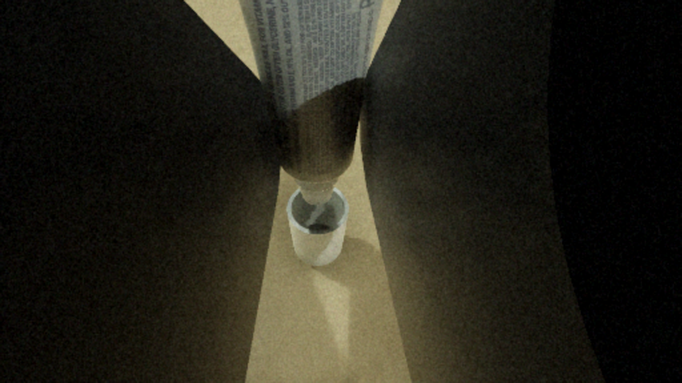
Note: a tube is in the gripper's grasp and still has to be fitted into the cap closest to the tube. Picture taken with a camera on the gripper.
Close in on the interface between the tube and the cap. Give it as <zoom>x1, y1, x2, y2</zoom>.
<zoom>230, 60, 420, 250</zoom>
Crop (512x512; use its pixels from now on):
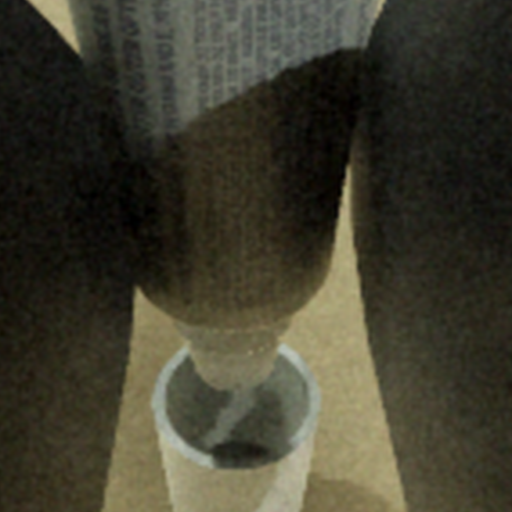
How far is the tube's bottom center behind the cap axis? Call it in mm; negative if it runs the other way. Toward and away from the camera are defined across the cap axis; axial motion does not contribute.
1.8
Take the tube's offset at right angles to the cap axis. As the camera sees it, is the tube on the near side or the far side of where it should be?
the far side
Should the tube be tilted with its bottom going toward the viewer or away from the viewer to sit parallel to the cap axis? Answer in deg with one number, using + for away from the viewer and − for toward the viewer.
-1
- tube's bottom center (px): [234, 363]
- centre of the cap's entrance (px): [236, 398]
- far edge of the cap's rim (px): [237, 340]
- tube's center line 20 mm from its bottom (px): [231, 213]
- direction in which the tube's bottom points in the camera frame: [-0.04, 0.56, 0.83]
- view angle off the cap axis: 33 degrees
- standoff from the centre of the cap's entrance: 2.9 mm
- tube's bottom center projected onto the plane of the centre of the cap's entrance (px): [234, 381]
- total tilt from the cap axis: 2 degrees
